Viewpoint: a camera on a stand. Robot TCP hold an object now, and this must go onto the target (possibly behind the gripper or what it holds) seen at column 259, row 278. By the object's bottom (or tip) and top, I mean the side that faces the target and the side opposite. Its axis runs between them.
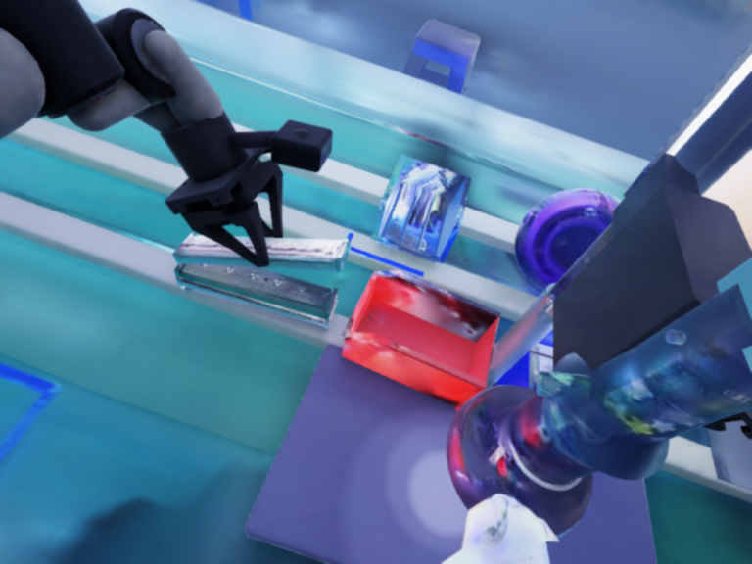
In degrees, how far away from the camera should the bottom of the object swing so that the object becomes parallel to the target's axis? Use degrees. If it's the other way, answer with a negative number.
14.9
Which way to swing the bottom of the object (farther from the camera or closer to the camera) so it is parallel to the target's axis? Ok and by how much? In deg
14.9 degrees farther
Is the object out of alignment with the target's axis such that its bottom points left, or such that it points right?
right
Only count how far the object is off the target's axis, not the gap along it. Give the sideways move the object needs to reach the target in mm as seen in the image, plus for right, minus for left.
-4.0 mm
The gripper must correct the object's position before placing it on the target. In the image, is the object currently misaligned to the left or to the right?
To the right
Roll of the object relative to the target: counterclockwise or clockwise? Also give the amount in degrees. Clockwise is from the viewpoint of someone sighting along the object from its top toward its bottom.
0.0 degrees
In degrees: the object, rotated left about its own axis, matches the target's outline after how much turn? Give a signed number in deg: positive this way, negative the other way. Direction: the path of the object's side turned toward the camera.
0.0
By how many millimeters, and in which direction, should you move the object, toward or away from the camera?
11.5 mm away from the camera
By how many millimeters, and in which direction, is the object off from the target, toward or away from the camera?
11.5 mm toward the camera
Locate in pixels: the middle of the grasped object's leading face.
(263, 256)
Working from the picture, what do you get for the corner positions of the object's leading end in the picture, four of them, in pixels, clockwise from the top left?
(195, 242), (350, 248), (341, 272), (177, 263)
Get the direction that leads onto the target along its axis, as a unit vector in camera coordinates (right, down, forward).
[-0.20, 0.60, 0.78]
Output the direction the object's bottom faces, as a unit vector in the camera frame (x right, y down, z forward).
[0.10, 0.75, 0.65]
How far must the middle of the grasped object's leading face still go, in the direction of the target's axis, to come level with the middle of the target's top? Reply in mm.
55.6 mm
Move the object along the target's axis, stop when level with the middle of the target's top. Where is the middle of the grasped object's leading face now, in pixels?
(263, 286)
